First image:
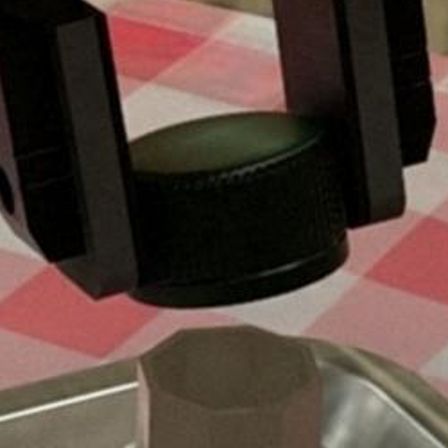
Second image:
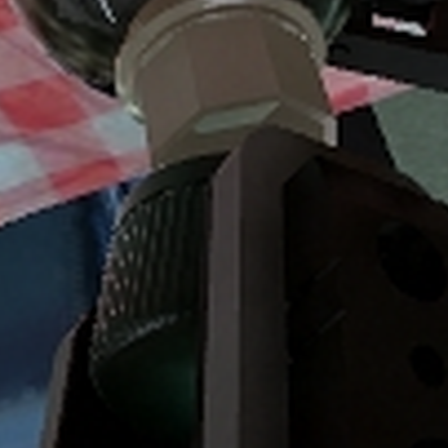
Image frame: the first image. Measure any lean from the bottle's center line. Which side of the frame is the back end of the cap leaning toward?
Left
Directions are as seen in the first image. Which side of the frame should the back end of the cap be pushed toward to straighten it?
Right
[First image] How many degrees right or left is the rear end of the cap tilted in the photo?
10.8° left.
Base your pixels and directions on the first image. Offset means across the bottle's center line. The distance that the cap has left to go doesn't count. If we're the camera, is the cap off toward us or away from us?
away from us
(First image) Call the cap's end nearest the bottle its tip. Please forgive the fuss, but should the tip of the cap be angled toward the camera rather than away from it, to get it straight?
No
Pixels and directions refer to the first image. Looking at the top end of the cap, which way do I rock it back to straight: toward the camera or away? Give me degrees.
Toward the camera, 10.9°
